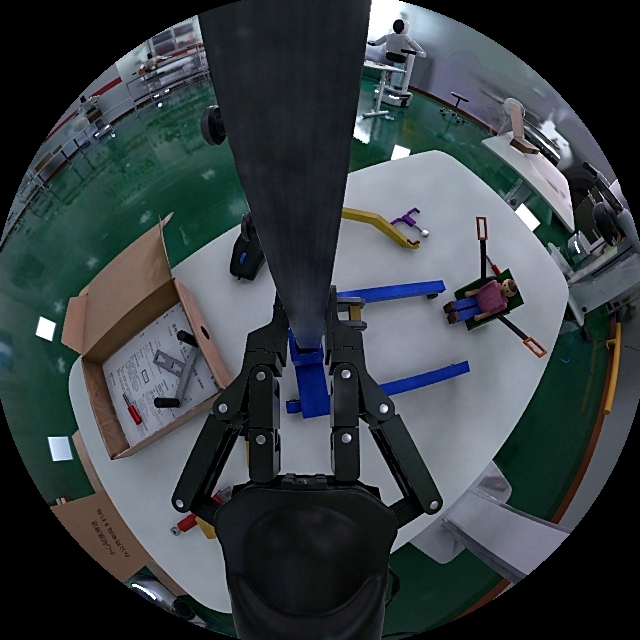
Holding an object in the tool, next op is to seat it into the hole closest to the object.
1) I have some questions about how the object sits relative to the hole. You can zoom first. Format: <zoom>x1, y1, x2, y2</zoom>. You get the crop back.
<zoom>260, 270, 360, 370</zoom>
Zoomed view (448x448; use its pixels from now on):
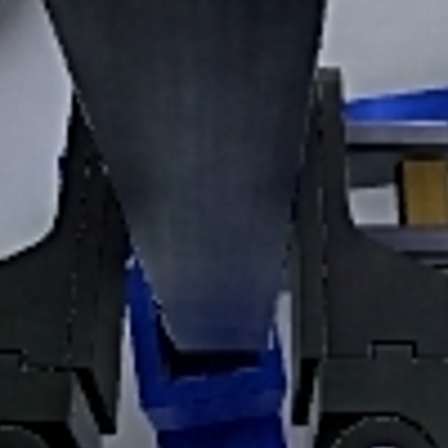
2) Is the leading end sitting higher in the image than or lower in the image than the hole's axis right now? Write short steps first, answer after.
Leading end at (222, 303), hole at (203, 327)
Gap along the axis ≈ 13.5 mm
Pushed straight in, it lands at (223, 318)
Its miss has a component of 8.7 px up in the image
Scale that way ≈ 4.48 px/mm
Offset = 8.7 / 4.48 = 1.9 mm
=> Higher
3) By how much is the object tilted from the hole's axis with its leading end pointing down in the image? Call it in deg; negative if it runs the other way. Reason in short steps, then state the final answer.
Leading end at (222, 303)
50 mm back along its center line: (216, 235)
If it were straight, that would be at (218, 227)
The difference has a component of 7.7 px down in the image
At about 6.04 px/mm, that's 7.7 / 6.04 = 1.3 mm
Its back end leans asin(1.3 / 50) = 1° that way, so its leading end points up in the image
=> -1
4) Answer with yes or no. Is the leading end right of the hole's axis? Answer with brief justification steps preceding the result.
Leading end at (222, 303), hole at (203, 327)
Gap along the axis ≈ 13.5 mm
Pushed straight in, it lands at (223, 318)
Its miss has a component of 20.3 px right
Scale that way ≈ 4.6 px/mm
Offset = 20.3 / 4.6 = 4.4 mm
=> Yes
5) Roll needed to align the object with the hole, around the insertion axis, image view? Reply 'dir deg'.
ccw 9
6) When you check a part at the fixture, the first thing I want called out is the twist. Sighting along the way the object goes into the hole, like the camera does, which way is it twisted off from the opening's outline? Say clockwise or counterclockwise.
clockwise
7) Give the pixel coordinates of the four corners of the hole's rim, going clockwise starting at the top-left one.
(148, 287), (243, 273), (259, 367), (161, 382)
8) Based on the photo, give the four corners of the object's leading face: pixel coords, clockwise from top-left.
(174, 256), (271, 256), (272, 352), (173, 351)
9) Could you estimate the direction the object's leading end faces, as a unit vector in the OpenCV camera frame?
[-0.02, 0.29, 0.96]
